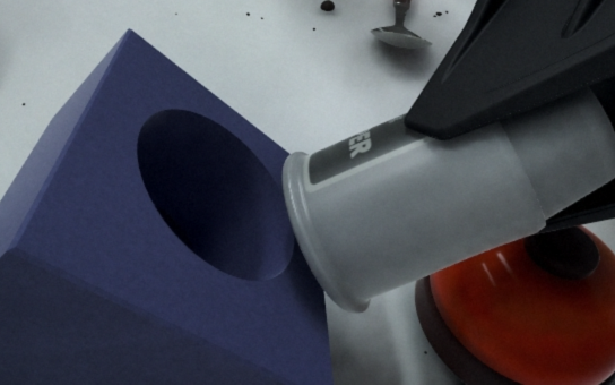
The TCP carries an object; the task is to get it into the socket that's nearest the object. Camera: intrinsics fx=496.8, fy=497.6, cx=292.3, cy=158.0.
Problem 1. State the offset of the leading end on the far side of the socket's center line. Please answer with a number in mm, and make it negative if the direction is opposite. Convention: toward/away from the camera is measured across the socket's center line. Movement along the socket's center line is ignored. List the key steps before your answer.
Leading end at (324, 231), socket at (224, 189)
Gap along the axis ≈ 6.7 mm
Pushed straight in, it lands at (306, 243)
Its miss has a component of 33.6 px further from the camera
Scale that way ≈ 1.94 px/mm
Offset = 33.6 / 1.94 = 17.3 mm
So: 17.3
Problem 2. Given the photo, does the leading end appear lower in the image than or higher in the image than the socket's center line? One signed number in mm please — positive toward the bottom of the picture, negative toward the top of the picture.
24.6
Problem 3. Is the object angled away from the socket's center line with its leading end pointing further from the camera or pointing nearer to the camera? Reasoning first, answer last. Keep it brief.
If it were straight, the object would be seen about 64° from end-on
It's seen about 72° from end-on
Its back end leans 72 - 64 = 8° further from the camera, so its leading end points nearer to the camera
So: Nearer
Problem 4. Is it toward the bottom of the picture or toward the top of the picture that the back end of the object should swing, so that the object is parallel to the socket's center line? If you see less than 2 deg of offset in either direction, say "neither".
Up
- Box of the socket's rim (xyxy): [137, 109, 294, 280]
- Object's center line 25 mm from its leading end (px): (408, 195)
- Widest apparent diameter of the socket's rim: 203 px
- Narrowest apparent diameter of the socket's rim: 112 px
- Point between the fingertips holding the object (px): (454, 189)
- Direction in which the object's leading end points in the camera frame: [-0.86, 0.42, 0.30]
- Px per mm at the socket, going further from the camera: 2.2
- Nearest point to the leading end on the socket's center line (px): (241, 174)
